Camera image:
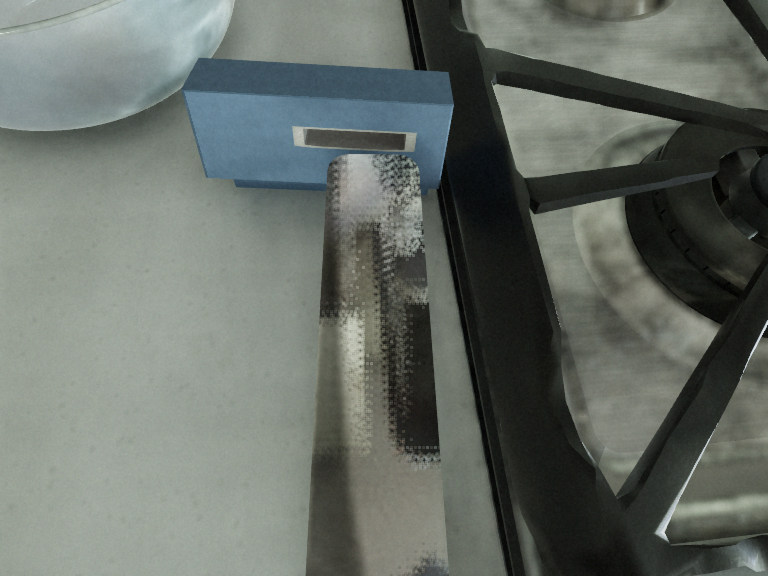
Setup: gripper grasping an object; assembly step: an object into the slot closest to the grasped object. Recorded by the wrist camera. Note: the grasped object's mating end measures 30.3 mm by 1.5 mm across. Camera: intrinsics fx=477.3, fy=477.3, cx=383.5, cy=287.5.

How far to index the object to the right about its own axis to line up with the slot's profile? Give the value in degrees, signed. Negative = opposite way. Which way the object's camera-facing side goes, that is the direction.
1.4

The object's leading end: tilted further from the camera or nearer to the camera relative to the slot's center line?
nearer

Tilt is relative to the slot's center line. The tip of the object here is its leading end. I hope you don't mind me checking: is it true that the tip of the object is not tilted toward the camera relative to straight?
No

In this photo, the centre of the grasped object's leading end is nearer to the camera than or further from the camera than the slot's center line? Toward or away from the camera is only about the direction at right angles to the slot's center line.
nearer

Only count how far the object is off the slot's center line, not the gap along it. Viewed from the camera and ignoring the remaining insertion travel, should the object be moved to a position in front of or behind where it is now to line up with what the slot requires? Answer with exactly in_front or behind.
behind
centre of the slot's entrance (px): (354, 139)
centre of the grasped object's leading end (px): (373, 155)
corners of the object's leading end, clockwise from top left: (336, 153), (409, 154), (409, 156), (337, 156)
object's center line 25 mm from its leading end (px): (373, 218)
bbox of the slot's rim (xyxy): [302, 128, 406, 150]
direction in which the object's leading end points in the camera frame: [-0.02, -0.90, 0.43]
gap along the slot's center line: 9.6 mm
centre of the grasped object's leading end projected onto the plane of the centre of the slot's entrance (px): (373, 139)
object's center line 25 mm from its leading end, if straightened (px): (371, 204)
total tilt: 14.7°
